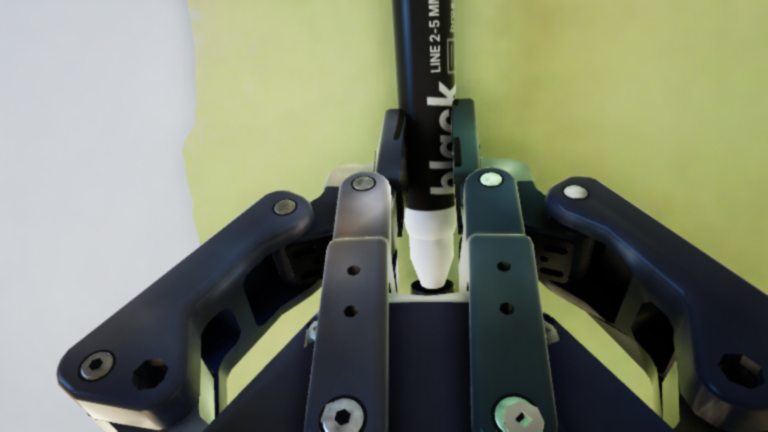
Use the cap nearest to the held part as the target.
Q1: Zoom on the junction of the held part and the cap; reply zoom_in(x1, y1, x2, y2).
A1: zoom_in(350, 110, 540, 300)
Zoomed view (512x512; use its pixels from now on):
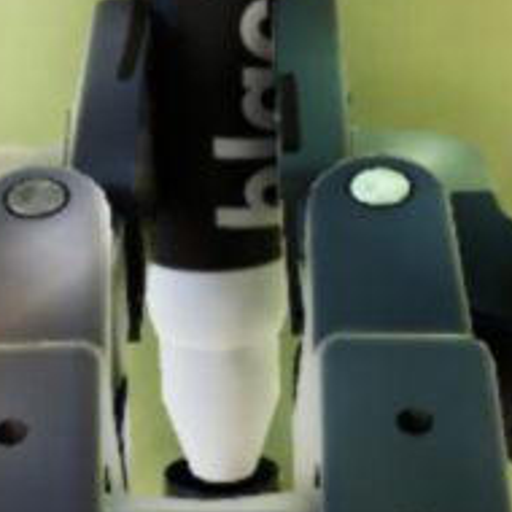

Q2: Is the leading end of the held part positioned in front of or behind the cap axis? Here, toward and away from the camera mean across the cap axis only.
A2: in front

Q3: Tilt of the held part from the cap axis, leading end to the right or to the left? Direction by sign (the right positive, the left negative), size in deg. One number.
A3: -1

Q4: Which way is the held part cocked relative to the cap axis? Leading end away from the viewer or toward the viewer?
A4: away

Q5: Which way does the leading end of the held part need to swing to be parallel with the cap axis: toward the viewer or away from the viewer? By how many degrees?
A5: 5 degrees toward
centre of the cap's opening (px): (221,473)
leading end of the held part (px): (223,467)
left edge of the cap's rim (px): (163,475)
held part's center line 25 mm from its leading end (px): (216,279)
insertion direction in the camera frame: [0.07, 0.97, 0.21]
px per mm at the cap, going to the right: 7.8
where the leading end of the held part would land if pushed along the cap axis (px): (223,477)
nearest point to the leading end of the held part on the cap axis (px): (220,463)
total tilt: 5 degrees
